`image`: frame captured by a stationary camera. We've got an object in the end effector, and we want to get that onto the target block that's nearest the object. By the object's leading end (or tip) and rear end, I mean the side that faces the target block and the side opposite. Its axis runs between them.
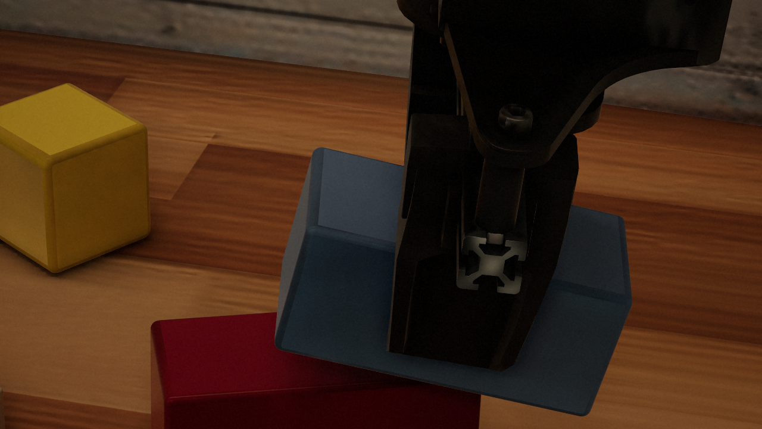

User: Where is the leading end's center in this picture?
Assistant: (431, 341)
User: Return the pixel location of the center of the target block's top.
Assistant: (313, 346)
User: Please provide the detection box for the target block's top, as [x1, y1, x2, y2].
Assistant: [149, 296, 483, 400]
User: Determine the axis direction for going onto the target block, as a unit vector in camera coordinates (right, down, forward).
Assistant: [-0.02, 0.88, 0.48]
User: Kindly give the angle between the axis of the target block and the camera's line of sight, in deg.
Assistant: 58°
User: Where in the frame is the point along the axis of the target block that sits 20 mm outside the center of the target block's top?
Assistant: (314, 255)
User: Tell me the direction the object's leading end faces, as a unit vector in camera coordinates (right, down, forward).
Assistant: [-0.25, 0.80, 0.55]
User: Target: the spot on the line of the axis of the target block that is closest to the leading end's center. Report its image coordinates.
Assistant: (314, 306)
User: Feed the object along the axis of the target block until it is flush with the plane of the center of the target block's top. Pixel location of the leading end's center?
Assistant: (430, 381)
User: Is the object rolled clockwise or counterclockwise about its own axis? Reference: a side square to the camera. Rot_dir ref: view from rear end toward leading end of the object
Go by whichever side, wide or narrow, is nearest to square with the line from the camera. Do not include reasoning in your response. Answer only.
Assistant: counterclockwise
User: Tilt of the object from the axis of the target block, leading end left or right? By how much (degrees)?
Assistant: left, 13°
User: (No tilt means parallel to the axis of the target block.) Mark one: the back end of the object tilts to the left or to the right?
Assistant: right
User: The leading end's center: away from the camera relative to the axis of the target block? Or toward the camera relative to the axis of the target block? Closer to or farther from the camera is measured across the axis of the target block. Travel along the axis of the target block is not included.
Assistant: toward
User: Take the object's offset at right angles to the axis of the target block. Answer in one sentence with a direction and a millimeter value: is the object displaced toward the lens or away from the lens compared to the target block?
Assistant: It is displaced 12 mm toward the lens.
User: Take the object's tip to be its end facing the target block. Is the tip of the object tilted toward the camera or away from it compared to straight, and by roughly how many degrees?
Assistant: Away from the camera, 6°
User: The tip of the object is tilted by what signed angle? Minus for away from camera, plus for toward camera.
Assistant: -6°
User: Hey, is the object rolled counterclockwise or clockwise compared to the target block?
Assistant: clockwise
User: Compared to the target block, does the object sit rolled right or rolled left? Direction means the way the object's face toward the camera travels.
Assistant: left
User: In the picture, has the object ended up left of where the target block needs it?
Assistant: No
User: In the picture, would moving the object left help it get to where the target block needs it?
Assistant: Yes
